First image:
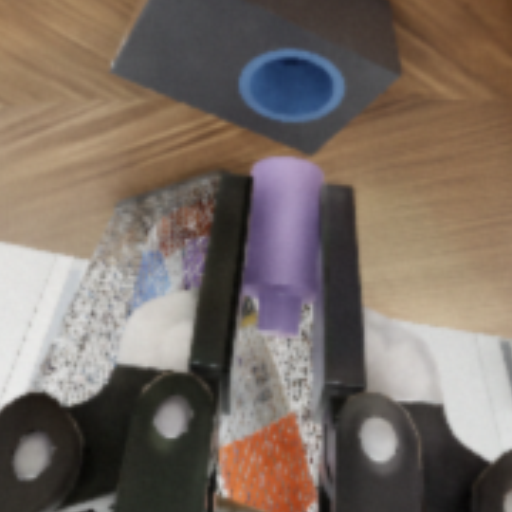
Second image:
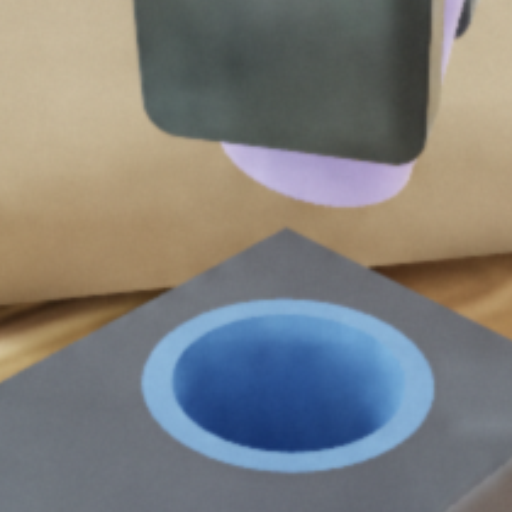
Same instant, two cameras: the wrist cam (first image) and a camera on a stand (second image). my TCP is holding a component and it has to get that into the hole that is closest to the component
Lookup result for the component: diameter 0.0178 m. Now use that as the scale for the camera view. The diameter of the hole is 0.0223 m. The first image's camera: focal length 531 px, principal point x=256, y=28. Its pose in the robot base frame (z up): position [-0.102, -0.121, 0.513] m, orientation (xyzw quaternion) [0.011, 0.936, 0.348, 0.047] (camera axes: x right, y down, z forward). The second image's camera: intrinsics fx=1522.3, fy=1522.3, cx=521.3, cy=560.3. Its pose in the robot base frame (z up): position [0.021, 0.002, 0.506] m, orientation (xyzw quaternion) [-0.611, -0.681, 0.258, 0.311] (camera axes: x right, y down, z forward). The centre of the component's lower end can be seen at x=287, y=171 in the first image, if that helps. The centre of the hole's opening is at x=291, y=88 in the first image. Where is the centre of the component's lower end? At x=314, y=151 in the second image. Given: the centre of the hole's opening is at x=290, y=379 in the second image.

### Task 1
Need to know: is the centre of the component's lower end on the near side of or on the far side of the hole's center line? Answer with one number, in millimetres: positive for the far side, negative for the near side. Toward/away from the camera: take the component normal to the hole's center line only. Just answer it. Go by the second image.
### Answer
-0.4
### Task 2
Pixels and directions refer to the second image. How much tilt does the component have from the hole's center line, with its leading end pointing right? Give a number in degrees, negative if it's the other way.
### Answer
-10.4
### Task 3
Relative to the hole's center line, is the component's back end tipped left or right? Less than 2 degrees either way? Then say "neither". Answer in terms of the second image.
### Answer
Right
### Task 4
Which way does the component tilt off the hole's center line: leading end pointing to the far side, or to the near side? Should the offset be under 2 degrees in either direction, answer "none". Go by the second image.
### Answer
Far side
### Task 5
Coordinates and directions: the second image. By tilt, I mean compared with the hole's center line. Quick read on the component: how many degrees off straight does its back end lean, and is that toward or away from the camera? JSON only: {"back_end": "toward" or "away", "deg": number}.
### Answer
{"back_end": "toward", "deg": 3.3}
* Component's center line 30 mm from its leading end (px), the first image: x=278, y=316
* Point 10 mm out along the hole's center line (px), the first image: x=290, y=117
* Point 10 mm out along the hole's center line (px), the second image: x=290, y=291
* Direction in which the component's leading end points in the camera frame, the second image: [-0.29, 0.68, 0.68]
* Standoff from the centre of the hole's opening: 24.4 mm
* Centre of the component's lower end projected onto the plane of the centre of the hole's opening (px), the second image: x=310, y=382
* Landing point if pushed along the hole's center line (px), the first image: x=291, y=93
